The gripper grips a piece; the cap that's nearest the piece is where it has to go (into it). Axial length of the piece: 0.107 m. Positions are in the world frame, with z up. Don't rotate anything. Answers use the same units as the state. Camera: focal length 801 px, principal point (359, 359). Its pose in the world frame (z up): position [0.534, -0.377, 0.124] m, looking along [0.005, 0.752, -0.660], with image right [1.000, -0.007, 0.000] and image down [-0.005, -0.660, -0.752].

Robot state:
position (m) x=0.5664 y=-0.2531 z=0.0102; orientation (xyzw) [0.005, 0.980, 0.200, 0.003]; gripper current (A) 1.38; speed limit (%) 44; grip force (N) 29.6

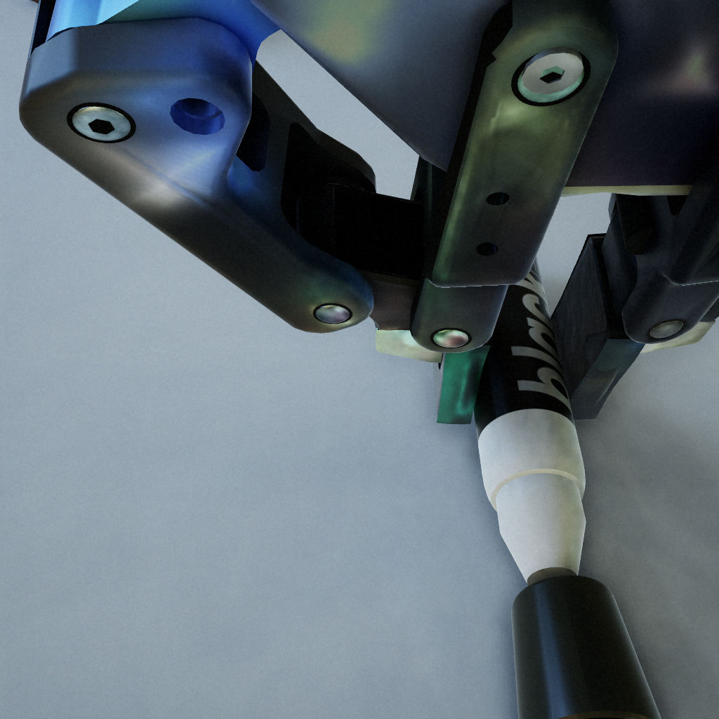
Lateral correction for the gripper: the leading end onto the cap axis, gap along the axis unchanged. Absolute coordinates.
x=0.5677 y=-0.2531 z=0.0082

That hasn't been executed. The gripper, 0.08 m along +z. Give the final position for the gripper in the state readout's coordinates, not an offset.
x=0.5664 y=-0.2531 z=0.0902
